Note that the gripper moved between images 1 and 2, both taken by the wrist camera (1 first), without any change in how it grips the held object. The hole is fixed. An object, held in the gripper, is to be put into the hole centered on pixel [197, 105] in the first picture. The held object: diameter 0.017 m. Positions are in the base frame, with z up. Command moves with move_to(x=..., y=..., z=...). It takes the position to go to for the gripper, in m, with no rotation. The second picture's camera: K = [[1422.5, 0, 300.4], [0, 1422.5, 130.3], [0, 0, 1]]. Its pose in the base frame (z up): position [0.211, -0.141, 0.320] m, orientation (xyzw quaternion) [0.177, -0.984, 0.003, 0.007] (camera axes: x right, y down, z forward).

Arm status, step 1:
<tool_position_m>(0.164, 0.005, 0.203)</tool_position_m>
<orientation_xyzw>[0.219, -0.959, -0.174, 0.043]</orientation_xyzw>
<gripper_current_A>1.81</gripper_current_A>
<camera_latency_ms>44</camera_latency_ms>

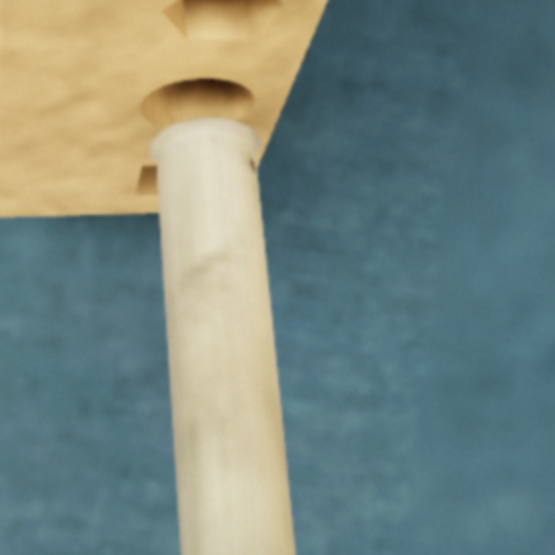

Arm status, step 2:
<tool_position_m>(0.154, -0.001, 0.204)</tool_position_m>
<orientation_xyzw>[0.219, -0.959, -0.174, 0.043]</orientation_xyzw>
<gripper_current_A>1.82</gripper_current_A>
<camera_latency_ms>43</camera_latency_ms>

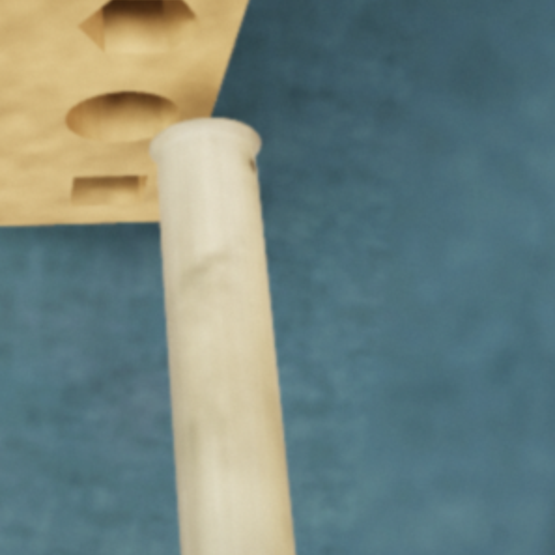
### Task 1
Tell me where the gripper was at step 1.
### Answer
(0.164, 0.005, 0.203)
